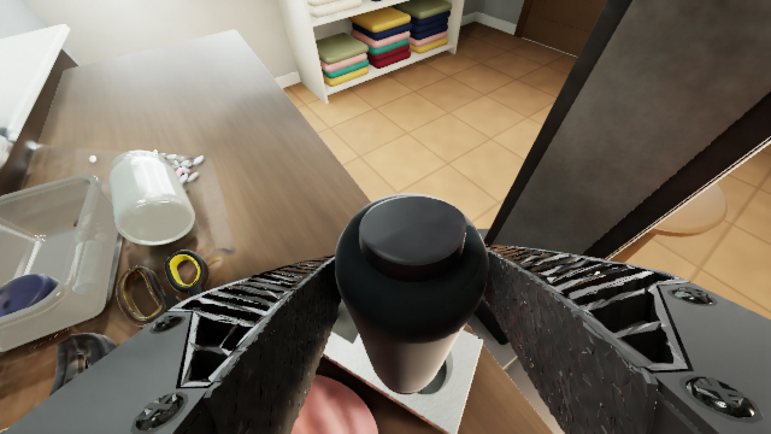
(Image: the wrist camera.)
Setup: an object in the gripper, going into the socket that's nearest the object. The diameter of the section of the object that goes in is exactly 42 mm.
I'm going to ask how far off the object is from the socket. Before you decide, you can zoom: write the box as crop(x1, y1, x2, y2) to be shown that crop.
crop(270, 174, 530, 434)
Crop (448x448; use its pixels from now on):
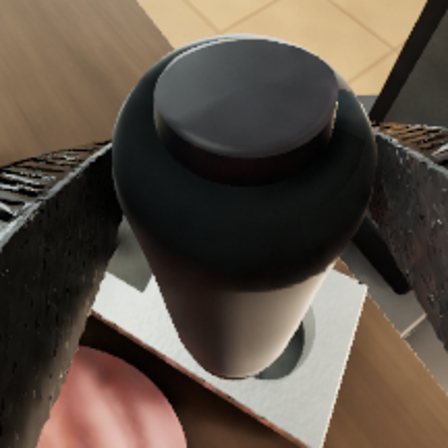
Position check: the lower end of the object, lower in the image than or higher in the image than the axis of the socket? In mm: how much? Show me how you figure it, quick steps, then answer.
Lower end at (232, 322), socket at (264, 319)
Gap along the axis ≈ 25.4 mm
Pushed straight in, it lands at (230, 332)
Its miss has a component of 12.4 px toward the bottom of the picture
Scale that way ≈ 2.69 px/mm
Offset = 12.4 / 2.69 = 4.6 mm
Final answer: Lower, 4.6 mm
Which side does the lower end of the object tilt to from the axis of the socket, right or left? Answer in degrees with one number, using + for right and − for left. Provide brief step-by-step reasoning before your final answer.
Lower end at (232, 322)
50 mm back along its center line: (234, 272)
If it were straight, that would be at (237, 293)
The difference has a component of 1.7 px left
At about 3.46 px/mm, that's 1.7 / 3.46 = 0.5 mm
Its top leans asin(0.5 / 50) = 1° that way, so its lower end points right
Final answer: 1
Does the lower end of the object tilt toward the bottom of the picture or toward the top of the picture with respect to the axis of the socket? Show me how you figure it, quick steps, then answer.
Lower end at (232, 322)
50 mm back along its center line: (234, 272)
If it were straight, that would be at (237, 293)
The difference has a component of 21.4 px toward the top of the picture
At about 3.71 px/mm, that's 21.4 / 3.71 = 5.8 mm
Its top leans asin(5.8 / 50) = 7° that way, so its lower end points toward the bottom of the picture
Final answer: Down
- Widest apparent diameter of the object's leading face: 110 px
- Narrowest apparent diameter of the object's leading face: 99 px
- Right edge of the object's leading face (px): (282, 321)
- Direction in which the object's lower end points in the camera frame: [0.04, 0.69, 0.73]
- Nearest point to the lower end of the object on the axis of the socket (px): (269, 308)
